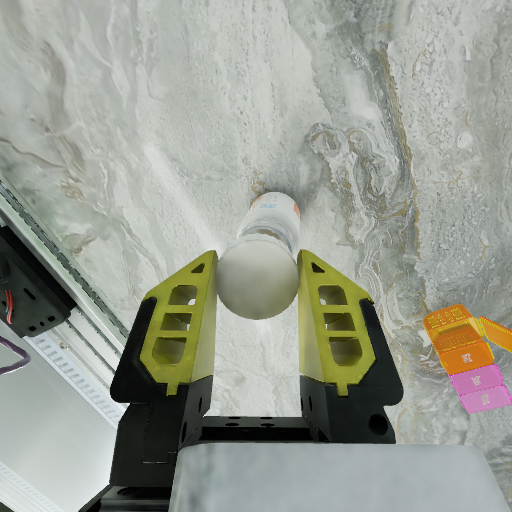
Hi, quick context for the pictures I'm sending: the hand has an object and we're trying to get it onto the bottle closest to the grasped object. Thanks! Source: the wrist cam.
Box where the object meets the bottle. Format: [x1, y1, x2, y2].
[180, 170, 340, 330]
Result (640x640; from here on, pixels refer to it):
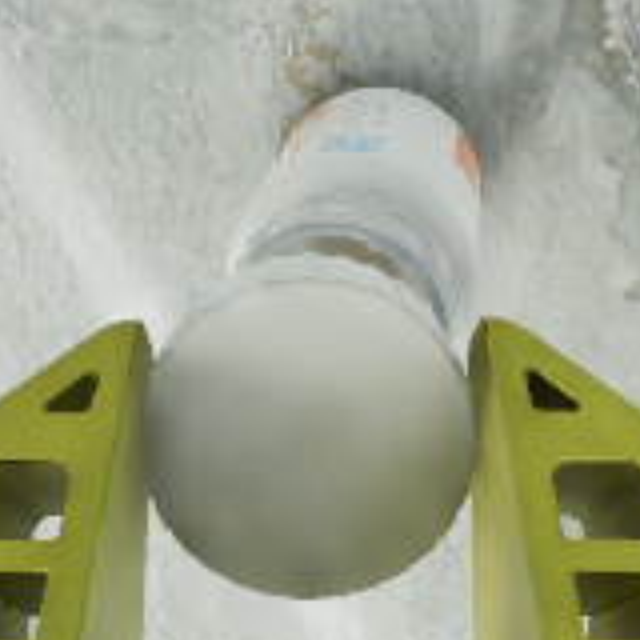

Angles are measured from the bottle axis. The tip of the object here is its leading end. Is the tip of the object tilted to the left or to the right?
The tip is tilted to the left.
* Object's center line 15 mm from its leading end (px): (308, 445)
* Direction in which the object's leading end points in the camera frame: [0.00, -0.24, 0.97]

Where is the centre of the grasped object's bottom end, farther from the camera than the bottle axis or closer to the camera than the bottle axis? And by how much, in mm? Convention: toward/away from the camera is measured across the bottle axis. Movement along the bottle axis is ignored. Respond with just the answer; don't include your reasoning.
Closer, 2 mm
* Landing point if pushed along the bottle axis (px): (335, 320)
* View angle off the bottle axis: 26 degrees
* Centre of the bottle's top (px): (333, 331)
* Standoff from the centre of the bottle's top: 29 mm

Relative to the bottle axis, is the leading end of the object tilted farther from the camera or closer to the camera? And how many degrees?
Farther, 13 degrees
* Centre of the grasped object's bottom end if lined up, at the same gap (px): (305, 420)
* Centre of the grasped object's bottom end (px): (308, 408)
